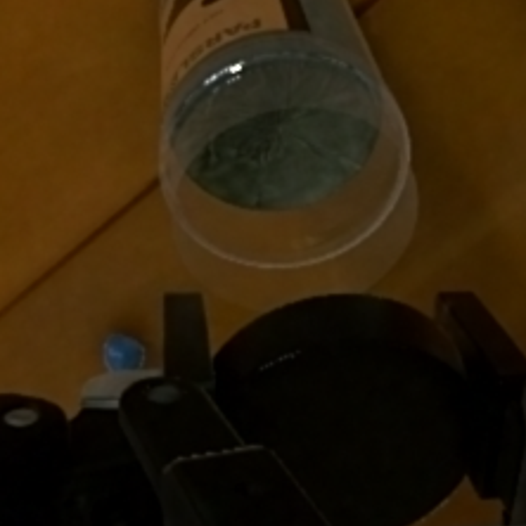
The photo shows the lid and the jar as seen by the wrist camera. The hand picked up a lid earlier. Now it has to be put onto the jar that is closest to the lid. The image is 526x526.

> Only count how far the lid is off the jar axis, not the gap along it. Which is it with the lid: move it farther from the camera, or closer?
Move it closer to the camera, 26.8 mm.

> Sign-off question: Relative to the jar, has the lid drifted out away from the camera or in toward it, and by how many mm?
Out away from the camera, 26.8 mm

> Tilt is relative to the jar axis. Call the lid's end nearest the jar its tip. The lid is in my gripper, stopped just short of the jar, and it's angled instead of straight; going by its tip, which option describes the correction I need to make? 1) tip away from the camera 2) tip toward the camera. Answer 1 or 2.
2

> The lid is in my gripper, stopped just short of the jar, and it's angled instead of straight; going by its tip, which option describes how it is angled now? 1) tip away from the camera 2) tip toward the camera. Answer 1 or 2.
1
